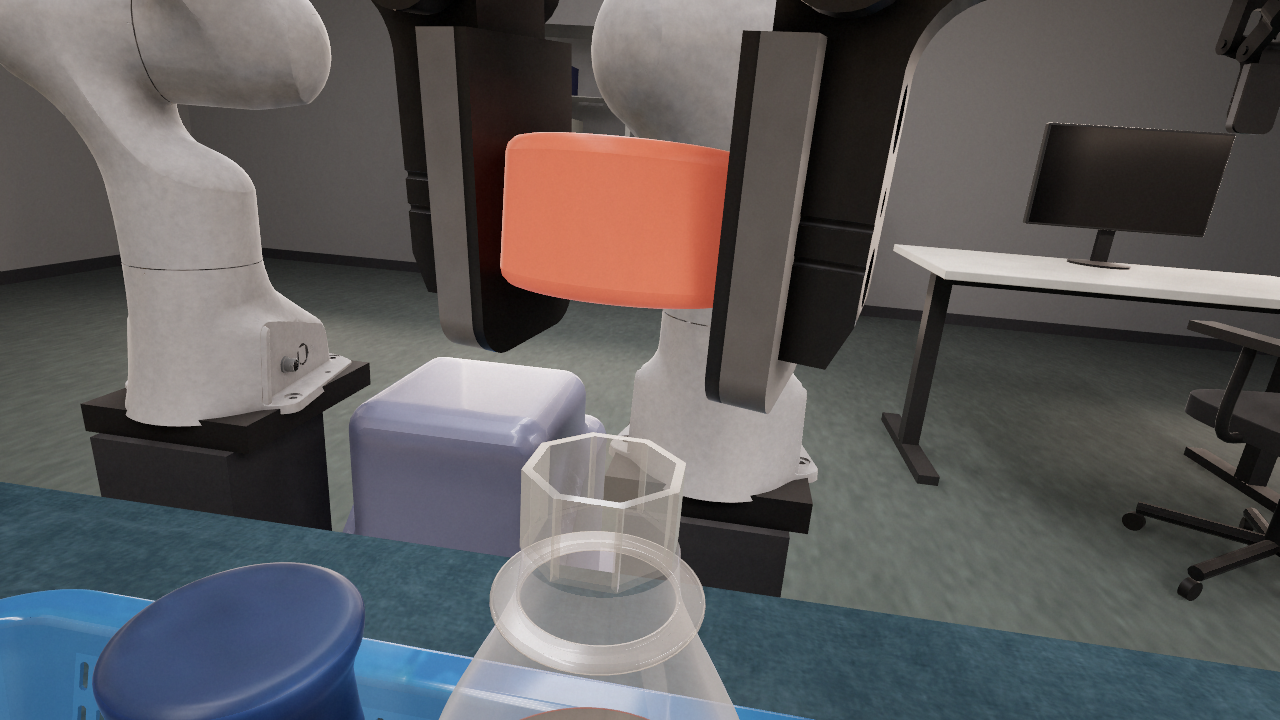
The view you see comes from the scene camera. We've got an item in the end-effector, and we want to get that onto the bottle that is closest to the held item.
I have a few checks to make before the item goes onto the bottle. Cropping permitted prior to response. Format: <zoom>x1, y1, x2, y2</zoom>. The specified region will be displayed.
<zoom>160, 60, 820, 720</zoom>
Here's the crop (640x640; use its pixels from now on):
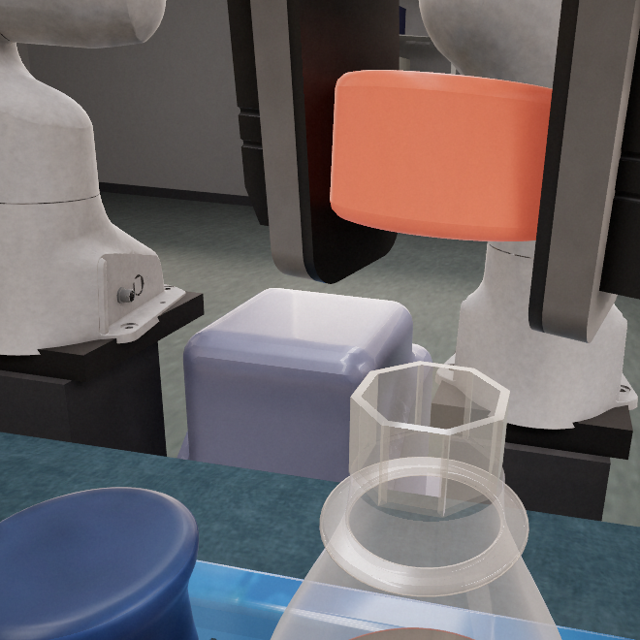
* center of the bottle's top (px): (432, 393)
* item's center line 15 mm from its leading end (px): (459, 99)
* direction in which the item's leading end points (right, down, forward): [-0.10, 0.97, 0.23]
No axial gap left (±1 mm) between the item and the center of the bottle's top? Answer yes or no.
no
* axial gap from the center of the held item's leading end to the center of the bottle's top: 27 mm
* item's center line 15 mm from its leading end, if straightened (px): (455, 99)
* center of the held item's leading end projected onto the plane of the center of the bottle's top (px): (436, 417)
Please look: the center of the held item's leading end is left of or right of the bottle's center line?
right
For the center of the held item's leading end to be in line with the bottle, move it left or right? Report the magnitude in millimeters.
left, 1 mm
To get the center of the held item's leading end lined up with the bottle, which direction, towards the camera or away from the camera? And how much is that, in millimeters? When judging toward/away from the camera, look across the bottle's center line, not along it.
away, 7 mm
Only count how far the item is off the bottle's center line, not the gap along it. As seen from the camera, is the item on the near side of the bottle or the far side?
near
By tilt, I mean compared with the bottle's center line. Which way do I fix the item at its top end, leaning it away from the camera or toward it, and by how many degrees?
Toward the camera, 4°
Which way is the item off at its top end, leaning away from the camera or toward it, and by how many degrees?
Away from the camera, 4°
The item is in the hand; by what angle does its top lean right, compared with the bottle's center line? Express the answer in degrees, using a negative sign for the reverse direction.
2
